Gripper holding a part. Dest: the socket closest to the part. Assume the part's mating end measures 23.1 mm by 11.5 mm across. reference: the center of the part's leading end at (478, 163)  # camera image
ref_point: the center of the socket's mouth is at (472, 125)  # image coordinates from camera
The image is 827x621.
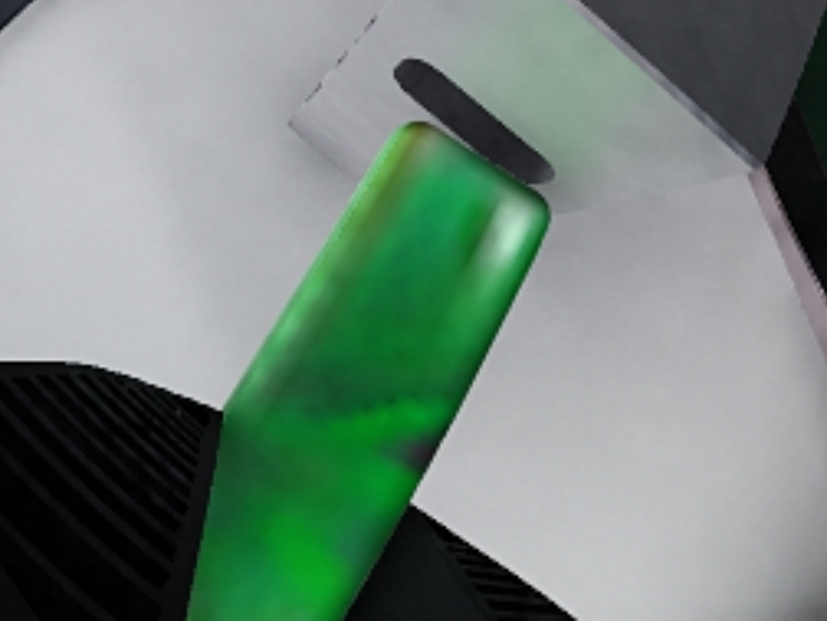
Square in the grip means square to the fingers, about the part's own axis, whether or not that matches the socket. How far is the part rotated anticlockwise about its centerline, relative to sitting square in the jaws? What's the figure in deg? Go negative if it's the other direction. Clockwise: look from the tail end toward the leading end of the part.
+7
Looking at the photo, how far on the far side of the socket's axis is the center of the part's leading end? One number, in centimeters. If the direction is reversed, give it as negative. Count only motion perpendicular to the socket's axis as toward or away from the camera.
+0.41
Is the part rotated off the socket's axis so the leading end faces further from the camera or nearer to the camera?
further
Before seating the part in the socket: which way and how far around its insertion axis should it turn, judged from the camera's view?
clockwise 6°
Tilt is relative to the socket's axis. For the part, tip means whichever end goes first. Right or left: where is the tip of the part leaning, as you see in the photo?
left
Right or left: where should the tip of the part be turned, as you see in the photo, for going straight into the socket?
right
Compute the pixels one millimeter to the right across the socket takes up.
8.0
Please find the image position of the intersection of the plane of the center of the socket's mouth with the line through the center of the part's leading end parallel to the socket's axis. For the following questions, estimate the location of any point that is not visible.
(487, 150)
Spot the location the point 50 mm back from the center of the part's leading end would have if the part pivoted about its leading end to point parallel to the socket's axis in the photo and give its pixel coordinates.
(240, 488)
